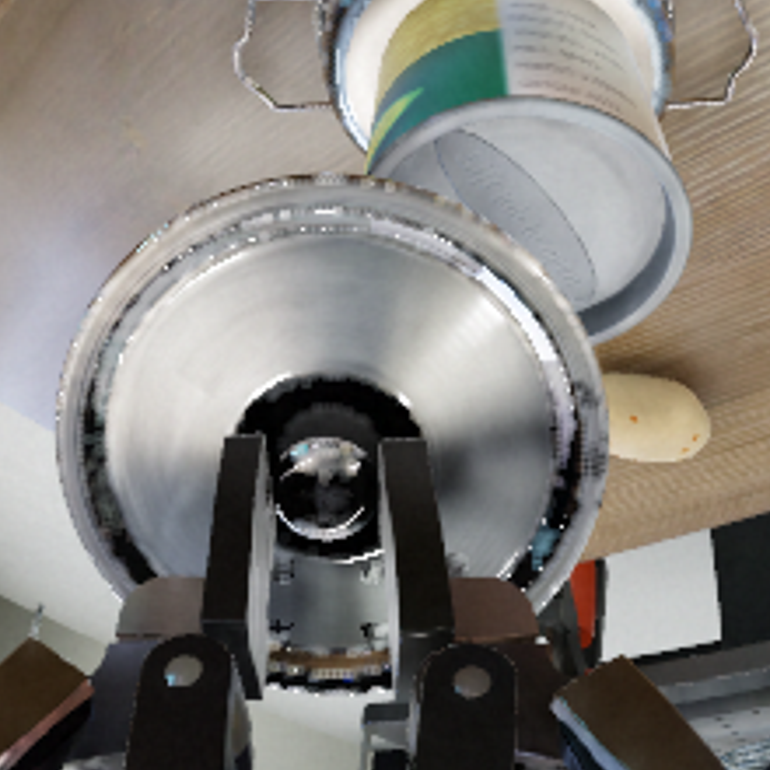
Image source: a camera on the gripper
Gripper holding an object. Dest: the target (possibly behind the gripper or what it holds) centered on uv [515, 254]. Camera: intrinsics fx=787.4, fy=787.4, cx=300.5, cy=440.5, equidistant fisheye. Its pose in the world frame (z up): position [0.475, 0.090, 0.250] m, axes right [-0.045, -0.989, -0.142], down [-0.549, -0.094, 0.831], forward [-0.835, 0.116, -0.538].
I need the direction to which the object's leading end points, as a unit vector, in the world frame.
[-0.59, 0.06, -0.80]
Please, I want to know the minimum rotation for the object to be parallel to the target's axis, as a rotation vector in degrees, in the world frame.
[-4, -36, 0]
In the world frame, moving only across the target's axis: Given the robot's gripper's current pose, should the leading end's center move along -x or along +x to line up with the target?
+x
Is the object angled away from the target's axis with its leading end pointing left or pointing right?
Left
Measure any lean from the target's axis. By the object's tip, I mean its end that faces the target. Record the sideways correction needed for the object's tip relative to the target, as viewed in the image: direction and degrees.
Right, 5°
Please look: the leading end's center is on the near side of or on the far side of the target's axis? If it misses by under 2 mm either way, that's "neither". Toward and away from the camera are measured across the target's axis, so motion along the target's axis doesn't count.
Far side
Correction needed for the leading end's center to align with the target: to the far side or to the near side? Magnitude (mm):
13.3 mm to the near side
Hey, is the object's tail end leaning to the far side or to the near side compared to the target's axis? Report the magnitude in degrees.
36° to the near side
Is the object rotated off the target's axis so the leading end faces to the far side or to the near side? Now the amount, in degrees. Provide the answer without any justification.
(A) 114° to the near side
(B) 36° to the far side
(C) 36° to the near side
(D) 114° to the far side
B
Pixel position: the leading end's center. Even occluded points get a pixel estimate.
[329, 461]
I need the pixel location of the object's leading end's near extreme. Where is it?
[319, 218]
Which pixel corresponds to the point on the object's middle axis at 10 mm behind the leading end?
[326, 484]
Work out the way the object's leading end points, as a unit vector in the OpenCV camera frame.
[0.08, -0.35, 0.93]
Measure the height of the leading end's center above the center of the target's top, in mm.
40.9
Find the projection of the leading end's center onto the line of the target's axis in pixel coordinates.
[522, 431]
